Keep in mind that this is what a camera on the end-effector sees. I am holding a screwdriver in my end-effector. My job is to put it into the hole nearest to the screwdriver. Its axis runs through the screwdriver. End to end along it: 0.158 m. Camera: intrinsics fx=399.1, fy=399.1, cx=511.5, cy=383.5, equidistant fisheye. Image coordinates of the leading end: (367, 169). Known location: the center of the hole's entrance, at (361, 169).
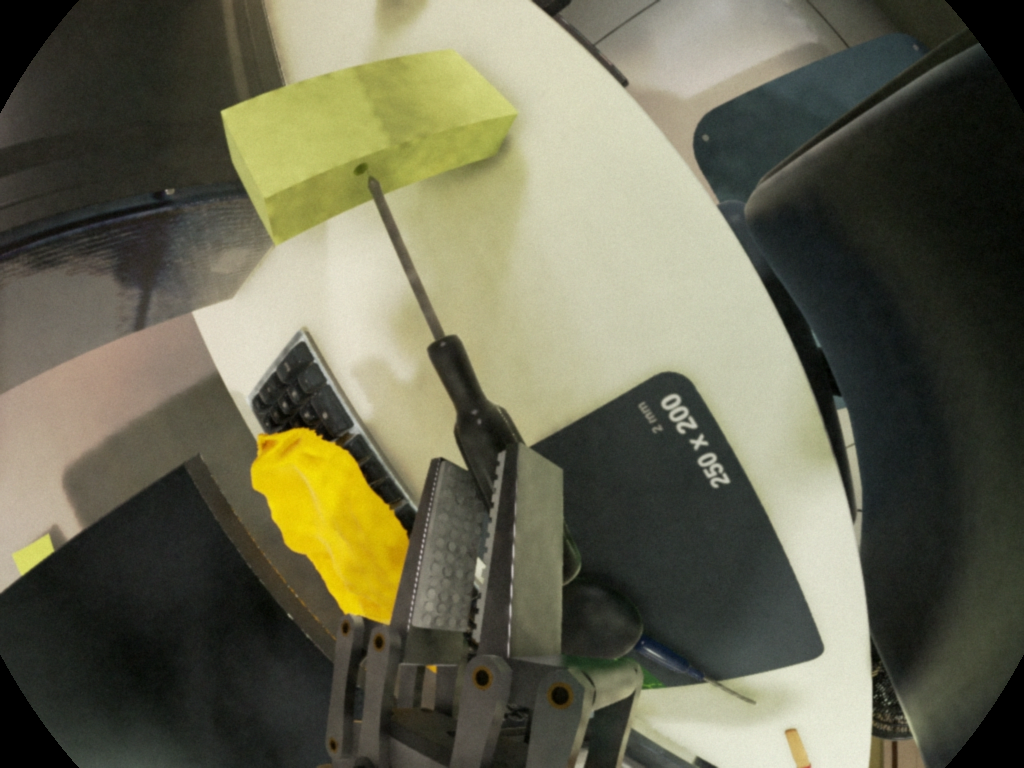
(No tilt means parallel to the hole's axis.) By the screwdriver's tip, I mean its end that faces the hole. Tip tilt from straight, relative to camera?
6° toward the camera.
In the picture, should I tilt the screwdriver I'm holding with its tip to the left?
Yes
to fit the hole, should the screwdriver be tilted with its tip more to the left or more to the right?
left
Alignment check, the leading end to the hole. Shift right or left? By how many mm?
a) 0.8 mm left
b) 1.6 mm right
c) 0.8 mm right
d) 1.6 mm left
d
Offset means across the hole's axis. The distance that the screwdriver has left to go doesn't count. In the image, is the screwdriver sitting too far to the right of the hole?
Yes
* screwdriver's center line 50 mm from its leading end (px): (422, 299)
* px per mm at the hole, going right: 3.0
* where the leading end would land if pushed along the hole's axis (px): (364, 166)
